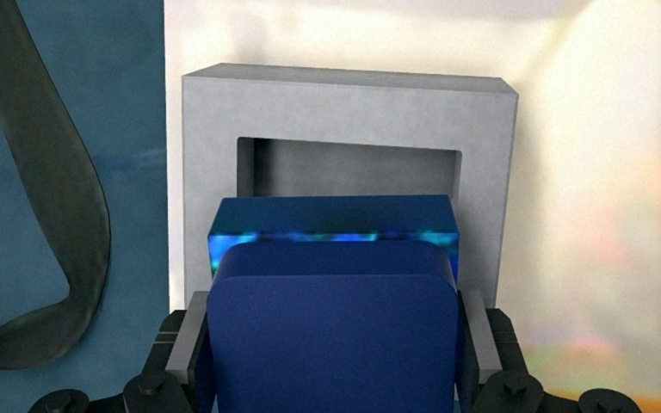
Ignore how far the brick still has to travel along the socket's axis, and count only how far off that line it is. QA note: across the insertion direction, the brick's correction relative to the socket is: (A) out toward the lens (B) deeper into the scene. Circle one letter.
A
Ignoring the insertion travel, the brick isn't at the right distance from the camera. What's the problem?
It's too far from the camera.
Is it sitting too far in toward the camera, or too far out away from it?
Too far out away from it
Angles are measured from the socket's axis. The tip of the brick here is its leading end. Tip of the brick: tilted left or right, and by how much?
Left by 6.6°
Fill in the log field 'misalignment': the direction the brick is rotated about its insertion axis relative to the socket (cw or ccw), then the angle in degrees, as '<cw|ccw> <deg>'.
ccw 3.5
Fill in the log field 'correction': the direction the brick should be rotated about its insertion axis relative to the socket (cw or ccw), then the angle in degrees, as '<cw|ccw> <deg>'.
cw 3.5
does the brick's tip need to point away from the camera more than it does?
yes
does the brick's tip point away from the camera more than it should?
no
